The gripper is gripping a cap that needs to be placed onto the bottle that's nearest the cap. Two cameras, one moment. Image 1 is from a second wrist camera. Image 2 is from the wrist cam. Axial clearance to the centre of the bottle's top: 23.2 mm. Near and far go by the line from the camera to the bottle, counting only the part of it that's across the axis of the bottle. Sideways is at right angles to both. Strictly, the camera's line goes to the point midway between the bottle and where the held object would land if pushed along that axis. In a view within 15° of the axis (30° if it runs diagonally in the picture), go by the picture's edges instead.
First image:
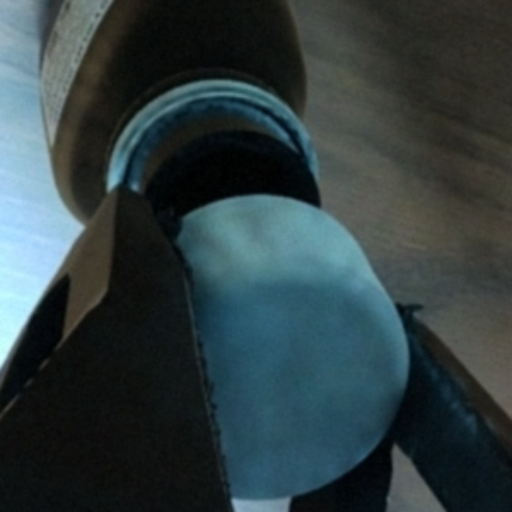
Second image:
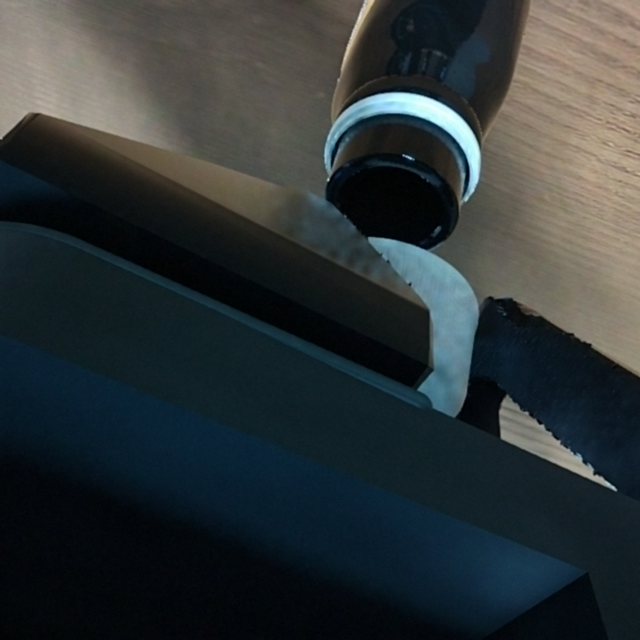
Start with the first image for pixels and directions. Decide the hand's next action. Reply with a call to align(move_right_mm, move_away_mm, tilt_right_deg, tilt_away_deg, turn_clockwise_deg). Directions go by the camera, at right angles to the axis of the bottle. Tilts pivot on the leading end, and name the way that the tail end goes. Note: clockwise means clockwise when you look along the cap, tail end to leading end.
align(2.8, -0.6, 0, -1, 0)
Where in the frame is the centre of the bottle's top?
[231, 219]
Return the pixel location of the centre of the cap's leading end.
[247, 315]
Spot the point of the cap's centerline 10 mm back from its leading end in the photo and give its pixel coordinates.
[266, 359]
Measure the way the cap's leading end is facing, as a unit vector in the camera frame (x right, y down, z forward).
[-0.23, -0.35, 0.91]
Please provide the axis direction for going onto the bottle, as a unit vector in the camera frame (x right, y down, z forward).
[-0.22, -0.35, 0.91]
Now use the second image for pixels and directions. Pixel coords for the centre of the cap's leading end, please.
[381, 305]
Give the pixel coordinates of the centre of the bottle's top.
[389, 210]
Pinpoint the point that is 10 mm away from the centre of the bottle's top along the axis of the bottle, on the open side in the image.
[380, 250]
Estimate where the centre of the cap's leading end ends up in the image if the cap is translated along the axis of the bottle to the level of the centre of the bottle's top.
[403, 205]
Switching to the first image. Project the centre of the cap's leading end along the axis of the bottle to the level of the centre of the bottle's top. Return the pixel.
[212, 232]
